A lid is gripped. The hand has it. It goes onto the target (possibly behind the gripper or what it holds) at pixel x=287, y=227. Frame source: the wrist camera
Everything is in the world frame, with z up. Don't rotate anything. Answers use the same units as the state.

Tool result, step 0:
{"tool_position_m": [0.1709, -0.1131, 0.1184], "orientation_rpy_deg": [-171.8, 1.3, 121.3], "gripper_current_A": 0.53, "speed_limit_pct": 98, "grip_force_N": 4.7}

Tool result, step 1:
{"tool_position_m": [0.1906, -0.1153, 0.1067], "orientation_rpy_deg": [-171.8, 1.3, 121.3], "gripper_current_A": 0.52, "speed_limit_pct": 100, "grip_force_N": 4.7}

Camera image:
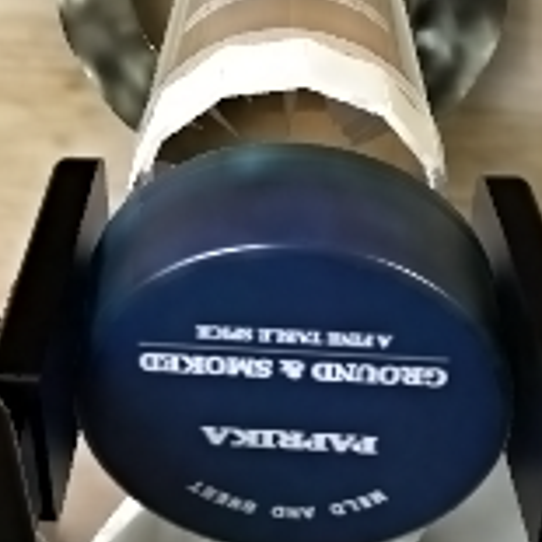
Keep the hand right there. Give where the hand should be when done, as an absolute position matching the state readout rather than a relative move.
[0.1906, -0.1153, 0.1067]
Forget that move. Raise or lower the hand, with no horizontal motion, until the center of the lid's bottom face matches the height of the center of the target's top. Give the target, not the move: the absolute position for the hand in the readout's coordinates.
[0.1906, -0.1153, 0.0927]
